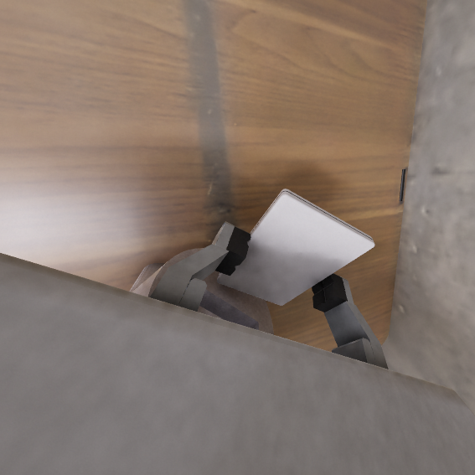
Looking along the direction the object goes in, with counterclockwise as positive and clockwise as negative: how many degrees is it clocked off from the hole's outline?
2°
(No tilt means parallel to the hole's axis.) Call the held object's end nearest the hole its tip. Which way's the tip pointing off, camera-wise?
Away from the camera.
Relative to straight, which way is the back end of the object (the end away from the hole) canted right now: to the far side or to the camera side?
Camera side
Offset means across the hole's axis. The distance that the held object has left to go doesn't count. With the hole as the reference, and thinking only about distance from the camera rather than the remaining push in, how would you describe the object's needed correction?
Closer to the camera
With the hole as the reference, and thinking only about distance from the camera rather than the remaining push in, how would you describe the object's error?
Further from the camera than the target
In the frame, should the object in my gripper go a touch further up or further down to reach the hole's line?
down
